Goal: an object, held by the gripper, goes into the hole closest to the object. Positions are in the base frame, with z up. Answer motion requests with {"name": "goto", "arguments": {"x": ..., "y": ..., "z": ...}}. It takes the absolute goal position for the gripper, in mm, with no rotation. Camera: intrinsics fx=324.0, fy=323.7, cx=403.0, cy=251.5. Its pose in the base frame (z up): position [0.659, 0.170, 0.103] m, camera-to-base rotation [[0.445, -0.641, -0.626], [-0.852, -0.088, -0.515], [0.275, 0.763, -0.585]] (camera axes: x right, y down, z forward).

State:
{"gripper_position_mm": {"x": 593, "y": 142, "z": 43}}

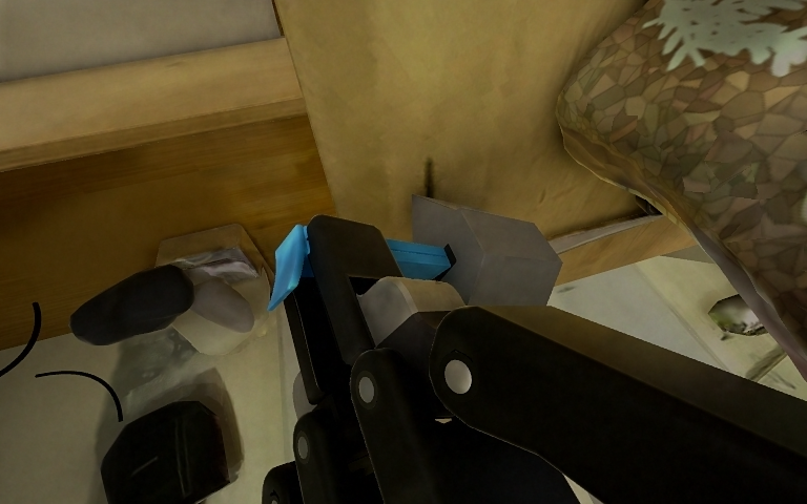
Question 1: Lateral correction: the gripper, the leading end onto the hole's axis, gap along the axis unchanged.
{"name": "goto", "arguments": {"x": 594, "y": 142, "z": 42}}

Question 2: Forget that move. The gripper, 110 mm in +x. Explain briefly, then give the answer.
Now at {"x": 593, "y": 142, "z": 43}
Move by {"x": 110, "y": 0, "z": 0}
x: 593 + 110 = 703
y: 142 + 0 = 142
z: 43 + 0 = 43
=> {"name": "goto", "arguments": {"x": 703, "y": 142, "z": 43}}
